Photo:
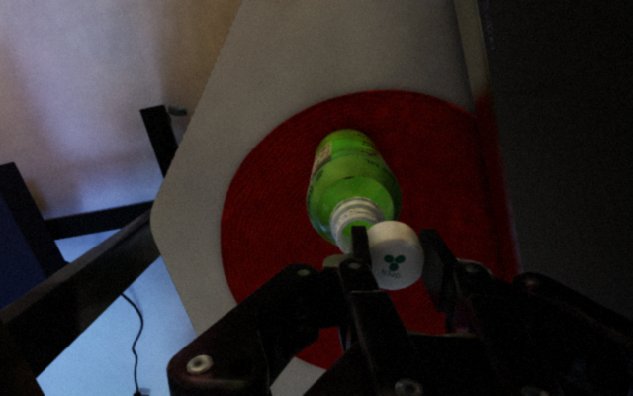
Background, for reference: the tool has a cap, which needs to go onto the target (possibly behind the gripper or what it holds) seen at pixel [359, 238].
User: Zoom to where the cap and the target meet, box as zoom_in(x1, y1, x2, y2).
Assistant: zoom_in(310, 170, 470, 330)
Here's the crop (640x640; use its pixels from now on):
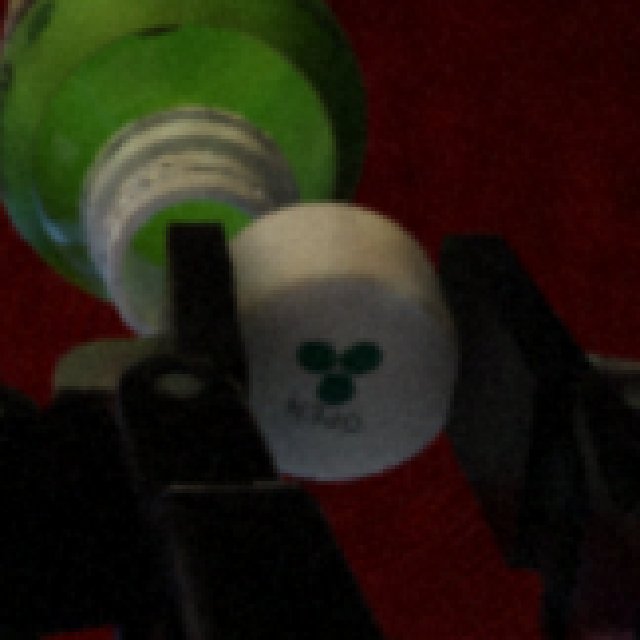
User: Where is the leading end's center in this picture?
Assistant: (316, 302)
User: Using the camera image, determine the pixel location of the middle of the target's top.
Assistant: (200, 272)
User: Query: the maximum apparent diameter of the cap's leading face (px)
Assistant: 238 px
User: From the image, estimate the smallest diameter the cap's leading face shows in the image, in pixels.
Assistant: 199 px
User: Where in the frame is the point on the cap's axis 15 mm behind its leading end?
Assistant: (333, 371)
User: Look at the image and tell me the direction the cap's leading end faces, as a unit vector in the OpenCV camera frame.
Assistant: [0.06, -0.42, 0.91]
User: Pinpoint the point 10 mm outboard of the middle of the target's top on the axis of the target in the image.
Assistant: (205, 306)
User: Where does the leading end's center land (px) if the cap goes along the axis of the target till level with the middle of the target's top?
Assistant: (307, 274)
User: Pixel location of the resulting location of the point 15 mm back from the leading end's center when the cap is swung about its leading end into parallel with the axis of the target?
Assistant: (336, 359)
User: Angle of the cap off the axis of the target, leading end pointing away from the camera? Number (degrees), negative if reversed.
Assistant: -6
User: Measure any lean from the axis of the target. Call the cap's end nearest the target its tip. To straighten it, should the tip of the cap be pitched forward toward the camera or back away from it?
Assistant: The tip should be pitched back away from the camera.
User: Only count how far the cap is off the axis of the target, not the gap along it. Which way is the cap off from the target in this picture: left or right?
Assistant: right
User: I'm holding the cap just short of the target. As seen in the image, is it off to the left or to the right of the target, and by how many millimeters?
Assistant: To the right, 13.7 mm
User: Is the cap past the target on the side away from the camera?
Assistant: Yes
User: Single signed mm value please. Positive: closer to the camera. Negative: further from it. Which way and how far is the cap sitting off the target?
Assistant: -4.0
